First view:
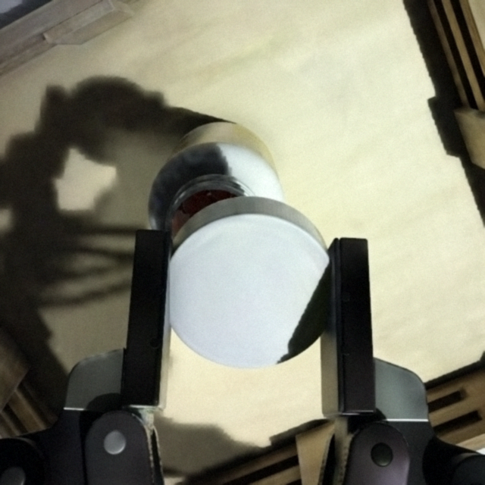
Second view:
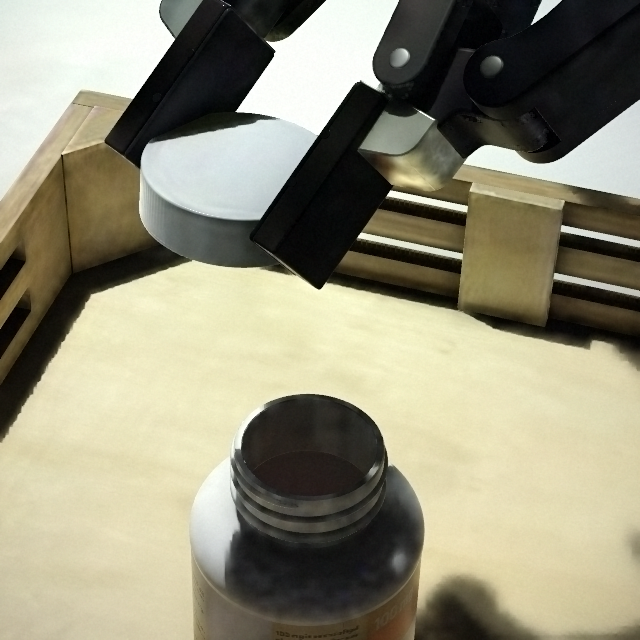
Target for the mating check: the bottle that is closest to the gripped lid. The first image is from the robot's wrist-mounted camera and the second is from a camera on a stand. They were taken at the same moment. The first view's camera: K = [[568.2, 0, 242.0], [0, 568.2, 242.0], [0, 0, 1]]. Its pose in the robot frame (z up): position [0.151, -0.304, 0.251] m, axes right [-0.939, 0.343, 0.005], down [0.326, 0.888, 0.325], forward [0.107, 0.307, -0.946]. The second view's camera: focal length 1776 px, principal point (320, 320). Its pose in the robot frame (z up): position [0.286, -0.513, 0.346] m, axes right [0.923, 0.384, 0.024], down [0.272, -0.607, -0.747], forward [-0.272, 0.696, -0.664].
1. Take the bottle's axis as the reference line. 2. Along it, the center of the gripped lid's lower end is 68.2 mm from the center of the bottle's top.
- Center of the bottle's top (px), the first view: (214, 231)
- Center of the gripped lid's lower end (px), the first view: (248, 273)
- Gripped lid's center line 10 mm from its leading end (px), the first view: (249, 293)
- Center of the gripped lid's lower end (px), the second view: (237, 210)
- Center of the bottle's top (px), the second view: (309, 445)
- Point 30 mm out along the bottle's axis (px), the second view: (312, 349)
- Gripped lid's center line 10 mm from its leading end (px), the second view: (240, 169)
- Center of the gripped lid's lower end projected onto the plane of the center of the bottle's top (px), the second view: (239, 445)
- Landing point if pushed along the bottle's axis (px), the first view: (245, 201)
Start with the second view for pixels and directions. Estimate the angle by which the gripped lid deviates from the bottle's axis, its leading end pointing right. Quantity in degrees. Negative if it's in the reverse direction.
-3
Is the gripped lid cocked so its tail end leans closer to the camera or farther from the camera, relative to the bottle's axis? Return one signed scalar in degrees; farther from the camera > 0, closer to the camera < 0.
4
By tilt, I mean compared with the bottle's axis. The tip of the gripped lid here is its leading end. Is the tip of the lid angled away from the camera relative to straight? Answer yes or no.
no
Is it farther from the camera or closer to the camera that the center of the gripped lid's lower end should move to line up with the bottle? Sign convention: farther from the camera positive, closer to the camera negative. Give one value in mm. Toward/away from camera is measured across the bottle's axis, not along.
0.2
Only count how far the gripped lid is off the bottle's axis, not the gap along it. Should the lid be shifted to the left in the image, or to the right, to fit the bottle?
It should be shifted to the right.
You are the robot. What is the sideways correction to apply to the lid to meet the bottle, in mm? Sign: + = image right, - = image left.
+15.9 mm
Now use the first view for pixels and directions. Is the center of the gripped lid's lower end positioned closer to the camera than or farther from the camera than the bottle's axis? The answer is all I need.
Closer
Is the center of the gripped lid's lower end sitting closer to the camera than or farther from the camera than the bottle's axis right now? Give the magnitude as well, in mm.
11.7 mm closer
